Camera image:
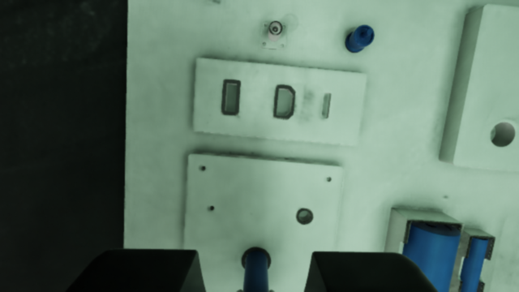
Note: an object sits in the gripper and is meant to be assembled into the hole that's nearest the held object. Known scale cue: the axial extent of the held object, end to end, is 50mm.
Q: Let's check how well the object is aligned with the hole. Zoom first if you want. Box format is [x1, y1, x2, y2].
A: [200, 192, 300, 292]
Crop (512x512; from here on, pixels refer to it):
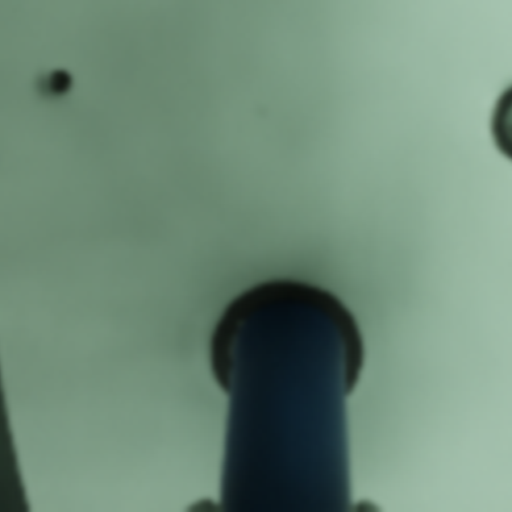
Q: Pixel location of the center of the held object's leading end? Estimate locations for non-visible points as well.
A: (288, 348)
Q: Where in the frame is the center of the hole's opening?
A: (287, 353)
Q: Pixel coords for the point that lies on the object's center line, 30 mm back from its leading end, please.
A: (285, 499)
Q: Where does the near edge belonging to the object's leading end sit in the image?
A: (289, 296)
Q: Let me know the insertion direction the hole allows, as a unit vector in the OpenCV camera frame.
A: [-0.01, -0.13, 0.99]
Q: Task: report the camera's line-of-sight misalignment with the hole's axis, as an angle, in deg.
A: 33°
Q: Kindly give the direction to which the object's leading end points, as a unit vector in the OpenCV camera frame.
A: [0.00, -0.13, 0.99]
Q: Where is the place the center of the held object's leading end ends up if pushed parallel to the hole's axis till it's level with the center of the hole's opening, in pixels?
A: (288, 341)
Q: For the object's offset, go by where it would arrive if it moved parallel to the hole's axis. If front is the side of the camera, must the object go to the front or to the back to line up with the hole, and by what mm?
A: To the back, 2.0 mm.
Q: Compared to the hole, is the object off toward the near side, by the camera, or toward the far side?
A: Toward the near side, 2.0 mm.
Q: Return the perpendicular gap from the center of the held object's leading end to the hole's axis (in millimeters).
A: 2.0 mm
